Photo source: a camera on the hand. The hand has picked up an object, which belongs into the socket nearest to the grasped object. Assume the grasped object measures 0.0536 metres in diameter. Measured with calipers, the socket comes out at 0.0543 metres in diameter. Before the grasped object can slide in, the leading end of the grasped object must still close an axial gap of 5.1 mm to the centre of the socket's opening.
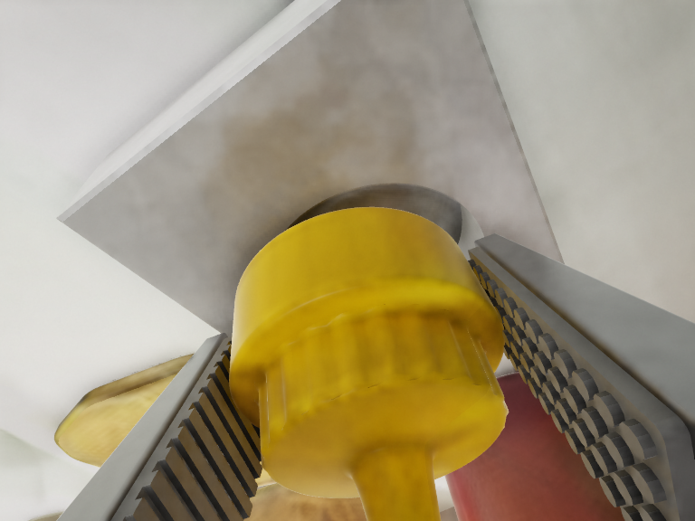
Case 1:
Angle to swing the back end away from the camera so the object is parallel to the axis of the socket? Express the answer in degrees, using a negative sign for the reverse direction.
-3
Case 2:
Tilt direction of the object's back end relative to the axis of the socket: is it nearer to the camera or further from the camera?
Further
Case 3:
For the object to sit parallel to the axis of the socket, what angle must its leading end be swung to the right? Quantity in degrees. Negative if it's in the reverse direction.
+1
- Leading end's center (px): [354, 303]
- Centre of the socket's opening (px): [377, 284]
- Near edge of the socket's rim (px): [357, 187]
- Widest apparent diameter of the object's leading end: 234 px
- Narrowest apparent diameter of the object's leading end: 160 px
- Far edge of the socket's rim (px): [392, 351]
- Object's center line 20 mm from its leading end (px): [372, 378]
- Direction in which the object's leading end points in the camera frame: [-0.16, -0.65, 0.75]
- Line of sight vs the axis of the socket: 44°
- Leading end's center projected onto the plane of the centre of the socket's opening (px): [351, 288]
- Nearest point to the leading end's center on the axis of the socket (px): [382, 298]
